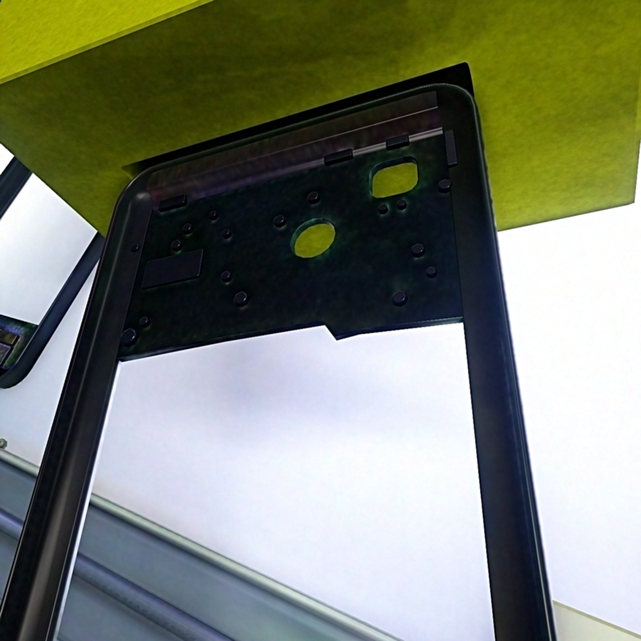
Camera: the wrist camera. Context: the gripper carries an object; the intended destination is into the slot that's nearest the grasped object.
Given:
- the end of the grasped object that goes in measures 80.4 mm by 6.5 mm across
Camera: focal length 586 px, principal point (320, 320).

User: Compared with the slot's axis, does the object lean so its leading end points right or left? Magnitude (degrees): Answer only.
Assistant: right, 1°
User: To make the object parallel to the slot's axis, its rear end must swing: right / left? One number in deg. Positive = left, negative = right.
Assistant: -1
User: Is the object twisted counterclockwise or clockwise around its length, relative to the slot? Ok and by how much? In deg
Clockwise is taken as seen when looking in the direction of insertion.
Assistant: 0°
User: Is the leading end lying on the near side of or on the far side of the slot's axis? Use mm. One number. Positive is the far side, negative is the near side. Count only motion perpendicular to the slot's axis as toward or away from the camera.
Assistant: -5.0
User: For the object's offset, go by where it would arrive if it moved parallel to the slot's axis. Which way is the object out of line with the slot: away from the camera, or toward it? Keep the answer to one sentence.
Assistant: It is out of line toward the camera.
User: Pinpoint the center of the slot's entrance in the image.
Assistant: (284, 136)
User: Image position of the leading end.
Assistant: (284, 137)
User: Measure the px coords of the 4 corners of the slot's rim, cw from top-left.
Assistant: (119, 167), (468, 61), (476, 100), (144, 194)
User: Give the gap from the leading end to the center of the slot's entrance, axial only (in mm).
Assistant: 5.9 mm
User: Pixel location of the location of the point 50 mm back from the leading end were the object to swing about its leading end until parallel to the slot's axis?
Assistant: (268, 342)
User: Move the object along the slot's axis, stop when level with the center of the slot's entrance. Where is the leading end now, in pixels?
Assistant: (286, 119)
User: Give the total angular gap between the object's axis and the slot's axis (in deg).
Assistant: 1°
